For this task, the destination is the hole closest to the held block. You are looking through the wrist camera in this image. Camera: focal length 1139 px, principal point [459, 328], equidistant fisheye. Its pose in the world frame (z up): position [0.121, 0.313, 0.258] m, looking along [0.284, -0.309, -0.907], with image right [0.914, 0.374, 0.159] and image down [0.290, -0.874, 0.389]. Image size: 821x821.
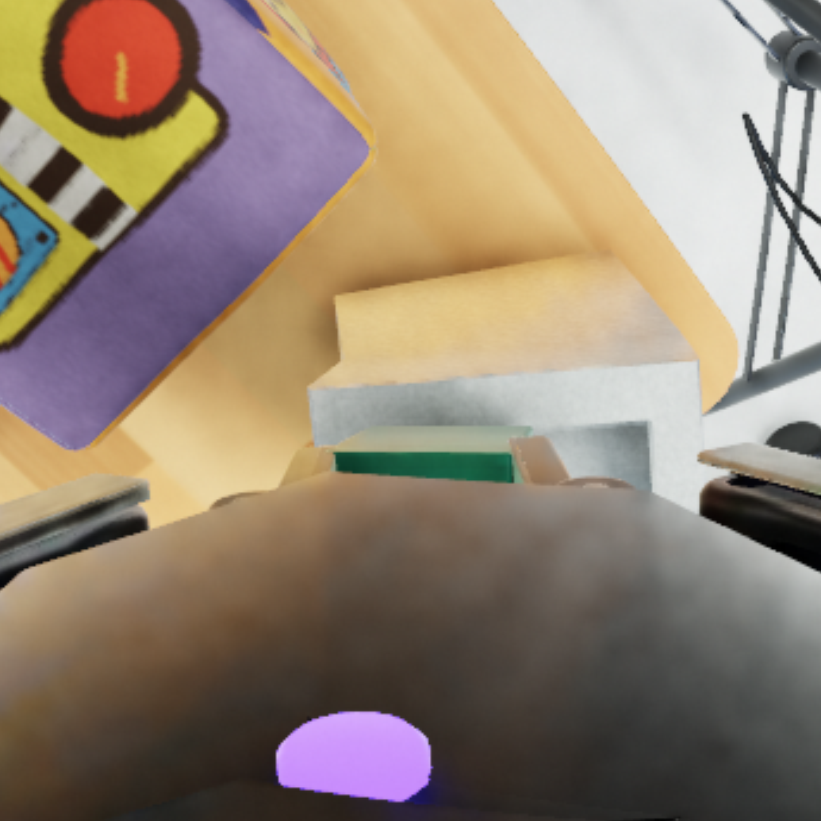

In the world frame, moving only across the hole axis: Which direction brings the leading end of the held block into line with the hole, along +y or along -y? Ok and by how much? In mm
7.3 mm +y
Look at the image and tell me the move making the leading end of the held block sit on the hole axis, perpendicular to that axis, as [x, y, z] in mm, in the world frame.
[19.4, 7.3, 5.7]
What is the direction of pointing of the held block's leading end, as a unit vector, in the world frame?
[0.42, -0.18, -0.89]
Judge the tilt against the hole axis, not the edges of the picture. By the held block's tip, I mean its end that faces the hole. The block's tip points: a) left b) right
b
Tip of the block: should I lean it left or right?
Left.
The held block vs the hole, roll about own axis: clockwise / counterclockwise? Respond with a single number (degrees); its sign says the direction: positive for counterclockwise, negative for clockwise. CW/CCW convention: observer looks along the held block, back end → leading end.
-3.4
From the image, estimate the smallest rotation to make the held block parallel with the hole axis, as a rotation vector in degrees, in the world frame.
[2, 5, 0]
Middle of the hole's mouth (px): [572, 507]
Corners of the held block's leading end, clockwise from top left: [369, 425], [533, 425], [536, 584], [375, 580]
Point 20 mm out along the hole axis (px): [572, 540]
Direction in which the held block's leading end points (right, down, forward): [0.17, -0.07, 0.98]
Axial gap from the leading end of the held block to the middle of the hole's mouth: 4.7 mm
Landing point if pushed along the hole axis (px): [455, 498]
